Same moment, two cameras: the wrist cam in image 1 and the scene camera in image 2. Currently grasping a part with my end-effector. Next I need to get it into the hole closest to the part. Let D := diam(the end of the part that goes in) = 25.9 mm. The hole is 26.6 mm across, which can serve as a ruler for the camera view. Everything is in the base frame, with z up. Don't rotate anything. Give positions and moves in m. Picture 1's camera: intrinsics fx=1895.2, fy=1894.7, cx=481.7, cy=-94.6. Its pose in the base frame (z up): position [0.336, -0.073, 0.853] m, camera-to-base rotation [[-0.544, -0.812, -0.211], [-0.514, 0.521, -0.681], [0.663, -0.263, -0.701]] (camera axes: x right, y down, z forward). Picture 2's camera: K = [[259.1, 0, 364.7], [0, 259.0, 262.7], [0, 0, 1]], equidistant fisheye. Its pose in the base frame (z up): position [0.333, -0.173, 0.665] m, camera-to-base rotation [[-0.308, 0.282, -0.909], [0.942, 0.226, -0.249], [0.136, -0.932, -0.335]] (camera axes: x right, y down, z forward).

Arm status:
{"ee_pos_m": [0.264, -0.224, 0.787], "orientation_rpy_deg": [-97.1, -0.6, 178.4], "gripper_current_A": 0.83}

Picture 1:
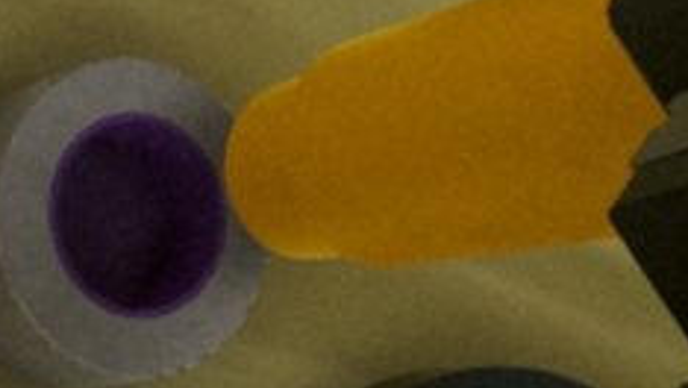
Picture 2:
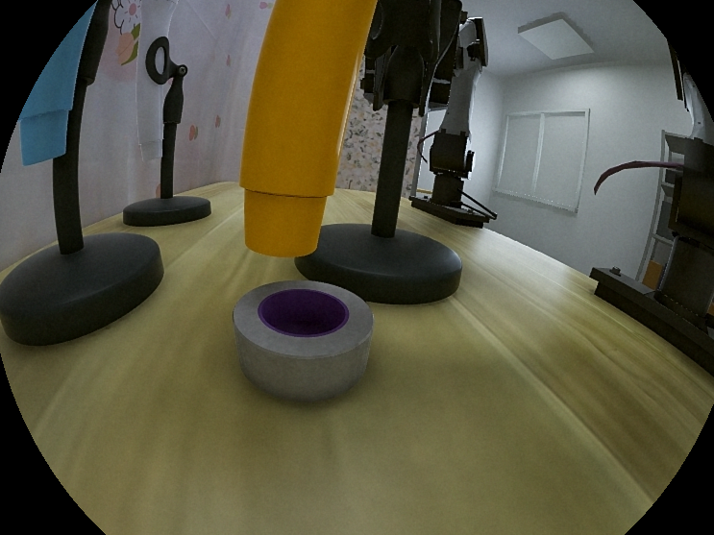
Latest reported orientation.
[-97.1, -0.6, 178.4]

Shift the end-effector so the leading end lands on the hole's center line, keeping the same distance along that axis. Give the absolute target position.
[0.271, -0.210, 0.787]
